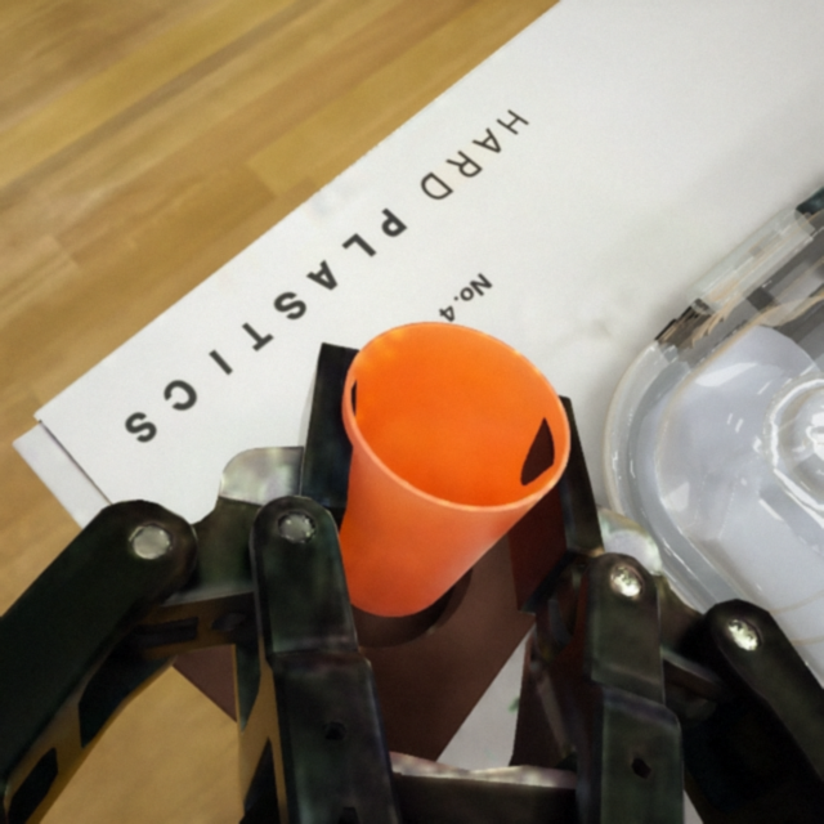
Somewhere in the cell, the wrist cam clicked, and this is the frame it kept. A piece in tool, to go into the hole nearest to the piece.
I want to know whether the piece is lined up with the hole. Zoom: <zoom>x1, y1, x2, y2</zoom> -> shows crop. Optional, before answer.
<zoom>190, 330, 620, 760</zoom>
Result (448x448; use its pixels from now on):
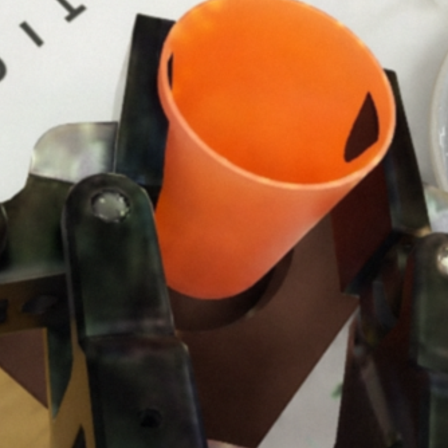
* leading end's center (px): (204, 234)
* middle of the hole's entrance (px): (201, 234)
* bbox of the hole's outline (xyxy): [106, 142, 294, 332]
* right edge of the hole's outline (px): (296, 235)
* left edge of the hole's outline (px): (105, 233)
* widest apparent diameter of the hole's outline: 193 px
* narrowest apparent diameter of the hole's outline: 187 px
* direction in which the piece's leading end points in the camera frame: [-0.27, 0.61, 0.74]
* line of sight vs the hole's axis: 6 deg

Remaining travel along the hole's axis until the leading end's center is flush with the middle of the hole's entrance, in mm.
Can't tell exactly when looking along the axis: probably 0 to 13 mm. A look from the side would settle it.
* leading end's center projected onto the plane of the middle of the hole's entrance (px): (202, 238)
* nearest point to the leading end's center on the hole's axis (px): (203, 229)
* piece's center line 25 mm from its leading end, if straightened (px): (209, 219)

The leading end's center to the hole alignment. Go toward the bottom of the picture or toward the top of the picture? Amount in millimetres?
0.9 mm up

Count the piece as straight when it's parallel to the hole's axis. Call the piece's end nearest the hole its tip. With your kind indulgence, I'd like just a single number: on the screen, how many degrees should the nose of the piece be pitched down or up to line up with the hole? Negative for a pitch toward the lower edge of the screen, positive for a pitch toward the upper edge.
+22°

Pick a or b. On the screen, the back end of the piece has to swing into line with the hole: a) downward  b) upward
a

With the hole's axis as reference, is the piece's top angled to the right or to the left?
right

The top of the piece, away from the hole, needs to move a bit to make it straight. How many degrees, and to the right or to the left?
12° to the left
